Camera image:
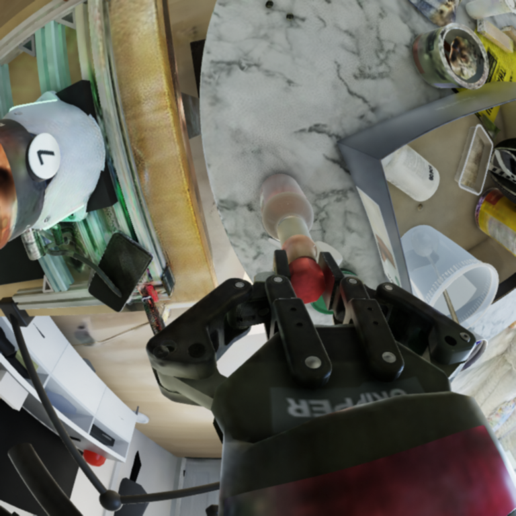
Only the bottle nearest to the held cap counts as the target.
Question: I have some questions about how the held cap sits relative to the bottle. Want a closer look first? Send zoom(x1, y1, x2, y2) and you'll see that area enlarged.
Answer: zoom(260, 230, 360, 330)
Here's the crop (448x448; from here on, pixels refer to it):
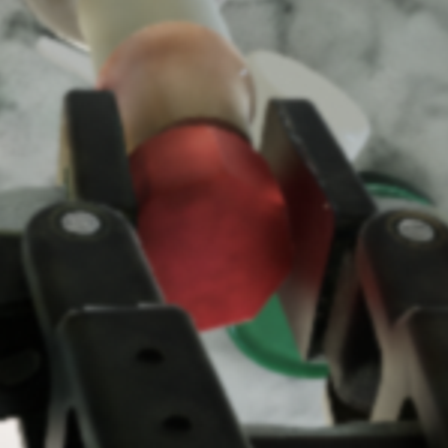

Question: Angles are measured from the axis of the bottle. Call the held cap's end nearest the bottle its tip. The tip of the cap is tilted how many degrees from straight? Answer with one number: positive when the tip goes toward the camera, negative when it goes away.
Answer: -4.6°
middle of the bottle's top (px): (196, 169)
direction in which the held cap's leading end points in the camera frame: [0.01, -0.44, 0.90]
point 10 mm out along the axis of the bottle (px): (207, 208)
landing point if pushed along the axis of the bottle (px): (181, 174)
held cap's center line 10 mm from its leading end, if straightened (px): (201, 245)
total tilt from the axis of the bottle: 4.6°
